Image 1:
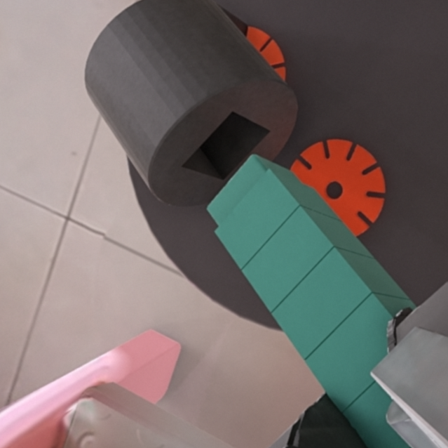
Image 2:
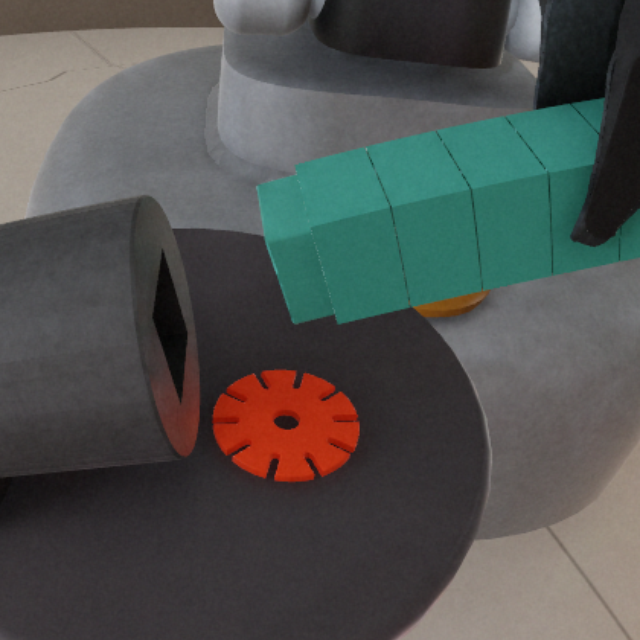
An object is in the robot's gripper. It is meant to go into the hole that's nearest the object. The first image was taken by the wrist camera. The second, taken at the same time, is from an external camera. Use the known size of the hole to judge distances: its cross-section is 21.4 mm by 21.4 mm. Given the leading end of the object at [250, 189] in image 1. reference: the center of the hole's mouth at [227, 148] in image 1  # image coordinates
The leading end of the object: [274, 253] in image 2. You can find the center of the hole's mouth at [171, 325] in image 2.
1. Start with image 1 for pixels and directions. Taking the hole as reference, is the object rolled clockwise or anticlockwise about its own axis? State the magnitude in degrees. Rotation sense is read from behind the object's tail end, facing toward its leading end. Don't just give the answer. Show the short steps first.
Across its leading end, its midline runs from [228, 215] to [274, 162]
Matched to the hole, that would run from [227, 215] to [274, 162]
So it's rolled about 2° anticlockwise
Answer: Anticlockwise, 2°

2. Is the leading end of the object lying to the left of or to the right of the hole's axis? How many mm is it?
Left, 1.8 mm

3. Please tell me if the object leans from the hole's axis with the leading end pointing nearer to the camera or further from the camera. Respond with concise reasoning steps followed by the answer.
If it were straight, the object would be seen about 63° from end-on
It's seen about 56° from end-on
Its tail end leans 63 - 56 = 7° nearer to the camera, so its leading end points further from the camera
Answer: Further

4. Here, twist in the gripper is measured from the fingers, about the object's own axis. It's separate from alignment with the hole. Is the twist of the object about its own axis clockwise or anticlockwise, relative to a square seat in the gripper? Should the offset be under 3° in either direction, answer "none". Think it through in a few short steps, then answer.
Across its leading end, its midline runs from [228, 215] to [274, 162]
Square in the fingers, that would run from [225, 214] to [276, 163]
So it's rolled about 7° anticlockwise
Answer: Anticlockwise

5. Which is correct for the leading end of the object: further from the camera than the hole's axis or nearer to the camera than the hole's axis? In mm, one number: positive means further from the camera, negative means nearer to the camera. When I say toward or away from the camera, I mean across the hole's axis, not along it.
-11.5
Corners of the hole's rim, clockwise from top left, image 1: [232, 111], [270, 130], [223, 180], [181, 166]
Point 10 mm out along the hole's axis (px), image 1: [246, 172]
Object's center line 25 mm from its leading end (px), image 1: [304, 258]
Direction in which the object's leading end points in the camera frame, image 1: [-0.54, -0.66, 0.52]
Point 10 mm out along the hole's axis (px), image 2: [224, 318]
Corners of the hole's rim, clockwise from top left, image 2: [162, 247], [187, 332], [181, 406], [152, 317]
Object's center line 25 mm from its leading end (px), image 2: [413, 219]
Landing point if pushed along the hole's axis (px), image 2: [157, 270]
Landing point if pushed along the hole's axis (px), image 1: [208, 134]

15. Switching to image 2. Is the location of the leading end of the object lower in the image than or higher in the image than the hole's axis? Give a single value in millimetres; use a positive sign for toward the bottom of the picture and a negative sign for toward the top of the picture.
-10.3

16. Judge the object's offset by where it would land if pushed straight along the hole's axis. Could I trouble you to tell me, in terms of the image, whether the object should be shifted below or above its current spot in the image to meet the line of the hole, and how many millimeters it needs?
Below, 10.3 mm
